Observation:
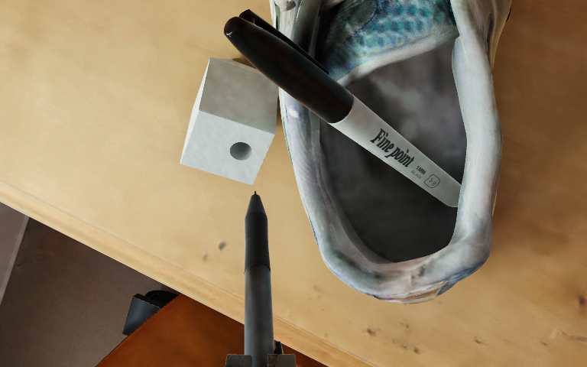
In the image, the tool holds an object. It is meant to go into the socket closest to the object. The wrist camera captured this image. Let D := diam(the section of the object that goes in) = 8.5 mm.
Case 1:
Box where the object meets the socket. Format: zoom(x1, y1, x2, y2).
zoom(190, 120, 360, 290)
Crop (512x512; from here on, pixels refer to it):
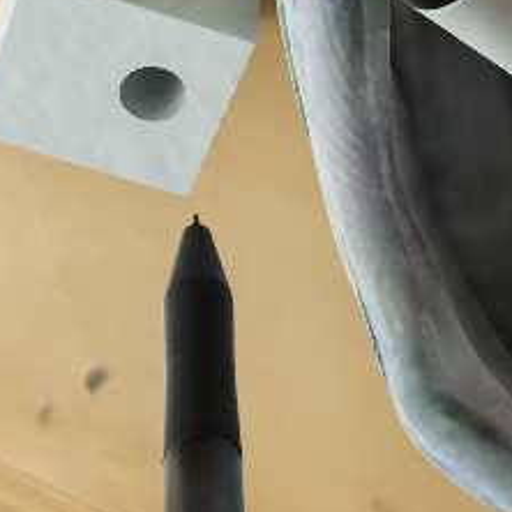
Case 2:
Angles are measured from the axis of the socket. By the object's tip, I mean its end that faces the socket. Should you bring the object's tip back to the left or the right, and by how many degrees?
The right, 4°
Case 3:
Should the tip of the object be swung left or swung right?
It should be swung right.
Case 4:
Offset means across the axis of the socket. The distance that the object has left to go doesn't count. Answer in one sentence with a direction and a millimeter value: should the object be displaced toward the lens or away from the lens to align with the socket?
It should be displaced 9.9 mm toward the lens.
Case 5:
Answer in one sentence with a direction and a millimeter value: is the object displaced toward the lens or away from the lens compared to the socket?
It is displaced 9.9 mm away from the lens.
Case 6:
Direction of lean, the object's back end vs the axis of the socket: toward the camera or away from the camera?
toward
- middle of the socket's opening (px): (152, 94)
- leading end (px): (195, 214)
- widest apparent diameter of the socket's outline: 68 px
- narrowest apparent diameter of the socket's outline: 54 px
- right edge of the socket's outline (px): (186, 97)
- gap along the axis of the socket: 12.5 mm
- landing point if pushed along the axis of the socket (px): (200, 157)
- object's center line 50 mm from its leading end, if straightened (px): (171, 492)
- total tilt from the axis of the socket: 8 deg
